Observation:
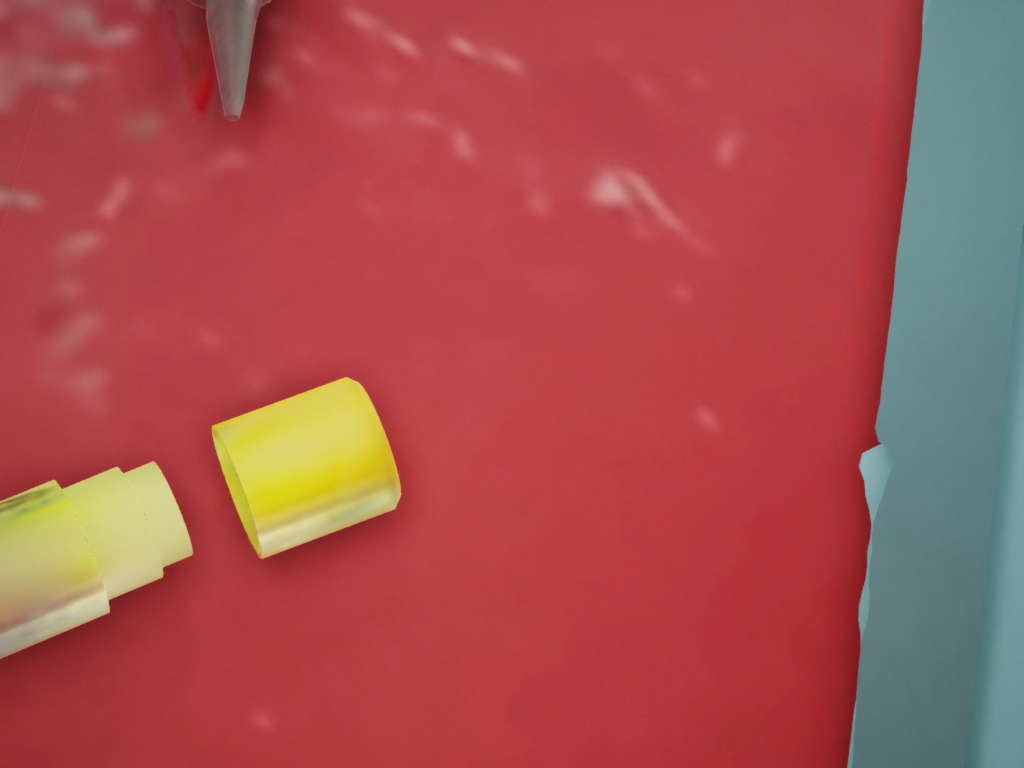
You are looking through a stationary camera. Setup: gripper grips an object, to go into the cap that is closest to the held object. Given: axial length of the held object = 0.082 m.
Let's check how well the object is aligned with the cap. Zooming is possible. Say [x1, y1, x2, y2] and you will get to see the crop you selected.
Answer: [0, 300, 440, 740]
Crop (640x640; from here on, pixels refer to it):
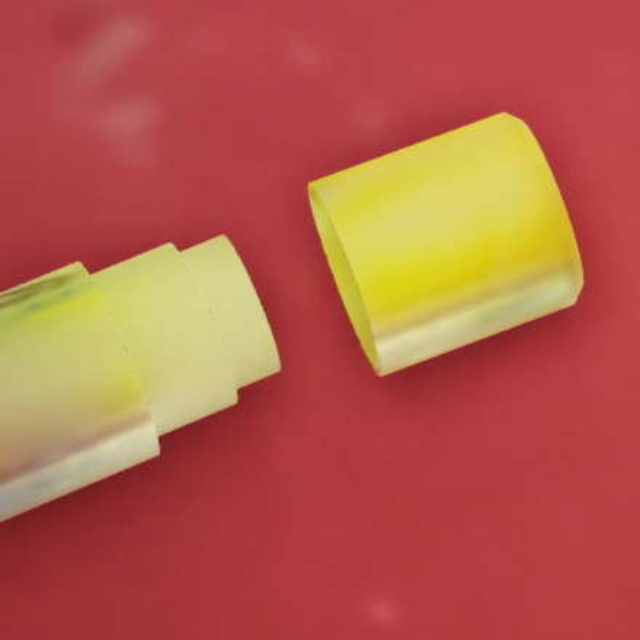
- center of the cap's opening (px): x=344, y=279
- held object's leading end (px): x=250, y=302
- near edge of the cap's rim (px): x=353, y=276
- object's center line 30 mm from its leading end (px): x=8, y=403
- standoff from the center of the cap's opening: 11 mm
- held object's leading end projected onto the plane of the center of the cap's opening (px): x=342, y=269
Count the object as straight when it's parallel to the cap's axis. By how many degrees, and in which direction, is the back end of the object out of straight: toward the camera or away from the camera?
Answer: 2°, toward the camera
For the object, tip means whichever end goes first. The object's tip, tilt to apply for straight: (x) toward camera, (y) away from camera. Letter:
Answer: x
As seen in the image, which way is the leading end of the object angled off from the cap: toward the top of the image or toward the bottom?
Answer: top
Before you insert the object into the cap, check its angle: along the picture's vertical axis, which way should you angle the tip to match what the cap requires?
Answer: Down
